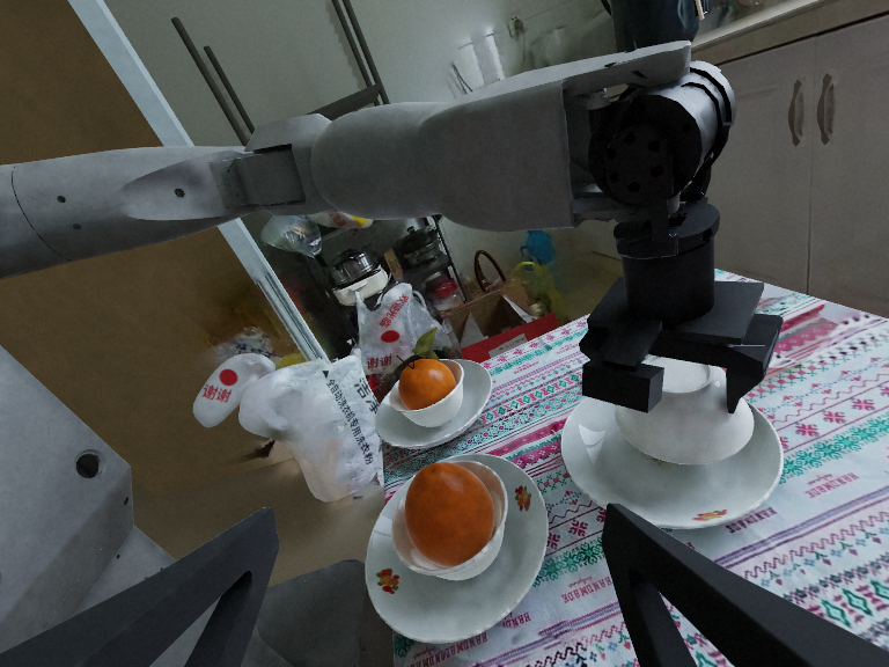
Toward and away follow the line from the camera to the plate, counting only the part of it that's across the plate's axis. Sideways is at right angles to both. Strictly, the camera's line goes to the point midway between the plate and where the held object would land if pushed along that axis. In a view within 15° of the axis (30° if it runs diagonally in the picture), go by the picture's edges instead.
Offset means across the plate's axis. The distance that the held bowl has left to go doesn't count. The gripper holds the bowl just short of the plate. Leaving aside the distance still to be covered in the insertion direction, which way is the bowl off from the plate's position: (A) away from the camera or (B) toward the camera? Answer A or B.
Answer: A
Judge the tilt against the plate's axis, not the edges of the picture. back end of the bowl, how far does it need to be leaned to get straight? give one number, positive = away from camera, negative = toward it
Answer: +4°
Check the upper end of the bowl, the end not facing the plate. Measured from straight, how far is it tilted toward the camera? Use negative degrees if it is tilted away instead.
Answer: 4°
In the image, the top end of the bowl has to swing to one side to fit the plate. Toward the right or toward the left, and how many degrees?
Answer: Toward the left, 2°
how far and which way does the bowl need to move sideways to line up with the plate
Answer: 20.7 mm left
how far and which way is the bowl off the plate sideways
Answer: 20.7 mm right
